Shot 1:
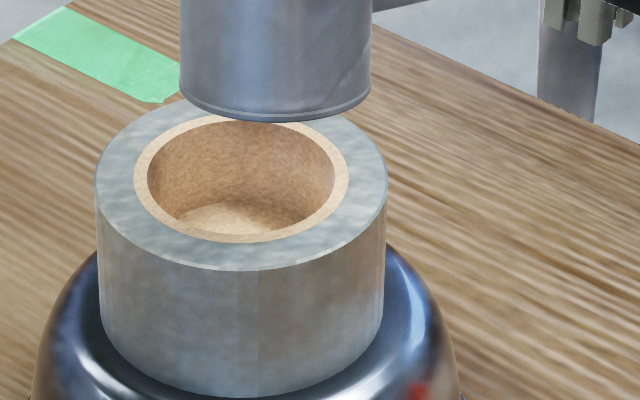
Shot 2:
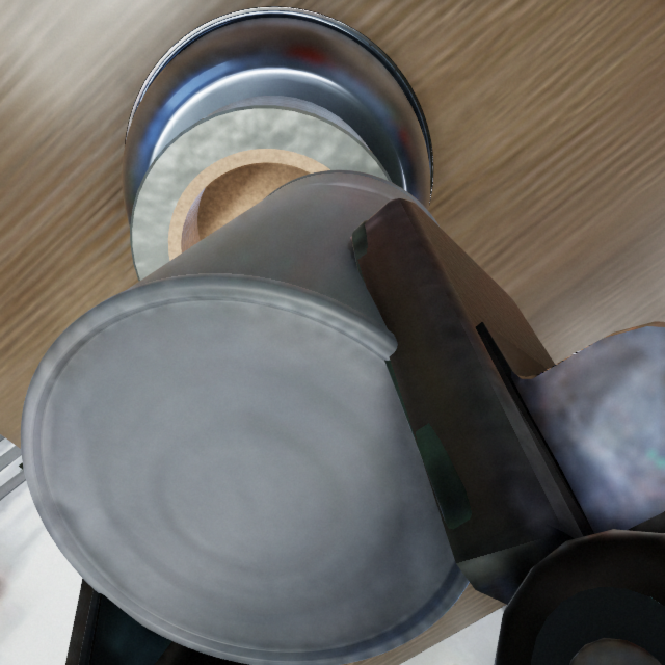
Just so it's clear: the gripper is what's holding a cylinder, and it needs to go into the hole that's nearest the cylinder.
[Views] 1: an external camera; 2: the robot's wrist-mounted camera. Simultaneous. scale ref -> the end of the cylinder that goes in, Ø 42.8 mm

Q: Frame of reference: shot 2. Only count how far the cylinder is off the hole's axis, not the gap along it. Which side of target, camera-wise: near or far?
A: Near.
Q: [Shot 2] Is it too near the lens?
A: Yes
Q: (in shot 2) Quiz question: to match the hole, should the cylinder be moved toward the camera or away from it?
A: Away from it
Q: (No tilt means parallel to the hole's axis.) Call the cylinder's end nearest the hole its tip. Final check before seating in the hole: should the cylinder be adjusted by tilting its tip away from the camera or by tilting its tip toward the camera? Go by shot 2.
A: It should be adjusted by tilting its tip 2° toward the camera.
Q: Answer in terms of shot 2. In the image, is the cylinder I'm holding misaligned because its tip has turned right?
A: Yes
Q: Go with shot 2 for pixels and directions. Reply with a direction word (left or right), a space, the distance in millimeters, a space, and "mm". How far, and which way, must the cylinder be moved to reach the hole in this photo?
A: left 15.3 mm
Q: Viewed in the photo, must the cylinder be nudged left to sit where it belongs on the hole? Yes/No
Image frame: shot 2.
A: Yes
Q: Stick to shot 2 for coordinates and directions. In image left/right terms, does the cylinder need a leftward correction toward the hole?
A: Yes
